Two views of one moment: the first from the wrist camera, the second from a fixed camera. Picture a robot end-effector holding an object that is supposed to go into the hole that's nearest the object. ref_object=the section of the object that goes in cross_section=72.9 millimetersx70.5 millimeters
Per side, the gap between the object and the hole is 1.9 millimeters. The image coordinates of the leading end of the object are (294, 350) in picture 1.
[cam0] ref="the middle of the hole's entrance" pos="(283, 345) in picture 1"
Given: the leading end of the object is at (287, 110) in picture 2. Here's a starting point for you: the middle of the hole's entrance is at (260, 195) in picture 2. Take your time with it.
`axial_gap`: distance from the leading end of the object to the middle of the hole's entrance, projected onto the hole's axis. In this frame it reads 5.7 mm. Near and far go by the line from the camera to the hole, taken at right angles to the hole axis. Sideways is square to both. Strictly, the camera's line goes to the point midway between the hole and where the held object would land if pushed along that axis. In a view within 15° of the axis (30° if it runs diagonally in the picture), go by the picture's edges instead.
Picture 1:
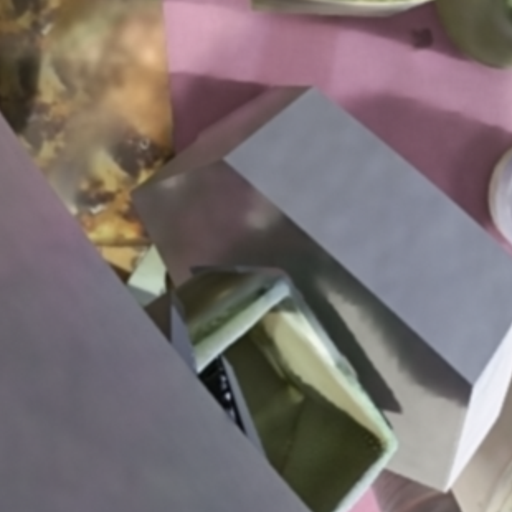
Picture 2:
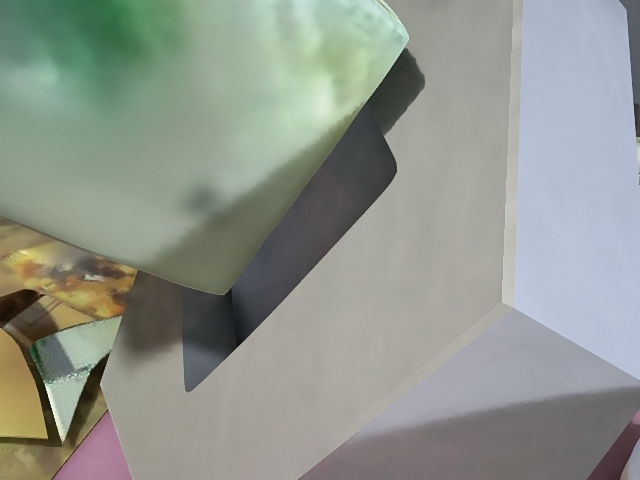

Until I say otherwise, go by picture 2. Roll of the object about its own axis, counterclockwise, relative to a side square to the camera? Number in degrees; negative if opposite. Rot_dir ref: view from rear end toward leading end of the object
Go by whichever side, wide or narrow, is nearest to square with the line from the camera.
-17
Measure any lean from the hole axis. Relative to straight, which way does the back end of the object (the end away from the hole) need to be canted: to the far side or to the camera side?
Camera side
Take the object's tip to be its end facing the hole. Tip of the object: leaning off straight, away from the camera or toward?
Toward
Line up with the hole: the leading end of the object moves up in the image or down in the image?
Down
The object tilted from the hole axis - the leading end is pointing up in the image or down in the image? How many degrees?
Up, 3 degrees
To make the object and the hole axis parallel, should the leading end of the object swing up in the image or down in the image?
Down
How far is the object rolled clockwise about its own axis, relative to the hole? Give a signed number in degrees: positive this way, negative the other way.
-3
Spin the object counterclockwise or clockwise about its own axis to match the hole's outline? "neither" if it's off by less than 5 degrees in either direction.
neither
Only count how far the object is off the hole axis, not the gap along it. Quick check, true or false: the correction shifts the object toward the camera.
False
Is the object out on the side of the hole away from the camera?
No
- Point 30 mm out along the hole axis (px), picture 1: (226, 402)
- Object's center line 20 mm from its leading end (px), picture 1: (249, 391)
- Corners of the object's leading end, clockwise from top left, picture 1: (199, 266), (288, 270), (406, 447), (297, 400)
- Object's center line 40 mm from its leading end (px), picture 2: (129, 20)
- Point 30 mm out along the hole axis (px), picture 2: (152, 136)
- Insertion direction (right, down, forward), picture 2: [0.76, 0.40, 0.52]
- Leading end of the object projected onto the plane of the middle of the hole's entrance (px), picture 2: (305, 122)
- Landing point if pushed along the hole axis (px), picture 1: (305, 339)
